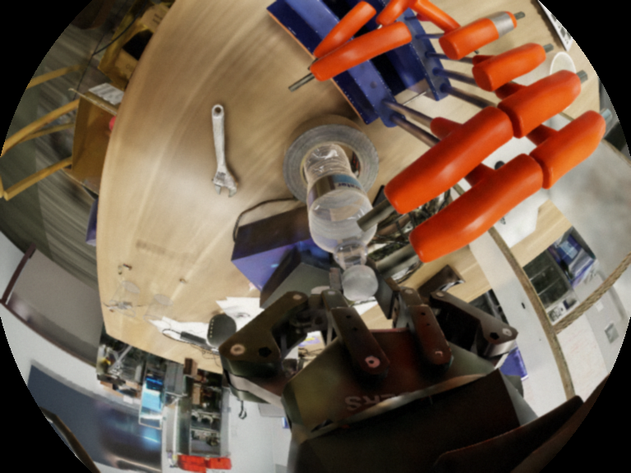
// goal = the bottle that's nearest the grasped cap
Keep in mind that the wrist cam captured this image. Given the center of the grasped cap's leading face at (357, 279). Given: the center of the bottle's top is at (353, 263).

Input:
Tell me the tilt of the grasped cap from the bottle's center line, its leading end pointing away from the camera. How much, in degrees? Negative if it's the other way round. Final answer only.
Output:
16
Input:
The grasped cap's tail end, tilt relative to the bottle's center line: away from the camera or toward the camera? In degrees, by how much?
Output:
16 degrees toward
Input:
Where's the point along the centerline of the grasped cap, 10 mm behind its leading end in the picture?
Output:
(359, 288)
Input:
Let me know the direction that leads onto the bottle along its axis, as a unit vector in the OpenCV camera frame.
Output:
[-0.07, -0.70, 0.71]
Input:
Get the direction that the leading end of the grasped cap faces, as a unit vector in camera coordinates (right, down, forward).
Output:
[0.00, -0.49, 0.87]
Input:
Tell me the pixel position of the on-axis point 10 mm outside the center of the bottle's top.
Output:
(355, 273)
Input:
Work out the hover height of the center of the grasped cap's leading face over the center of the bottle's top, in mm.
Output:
17.7
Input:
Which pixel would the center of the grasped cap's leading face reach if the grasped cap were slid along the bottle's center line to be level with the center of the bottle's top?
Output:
(353, 260)
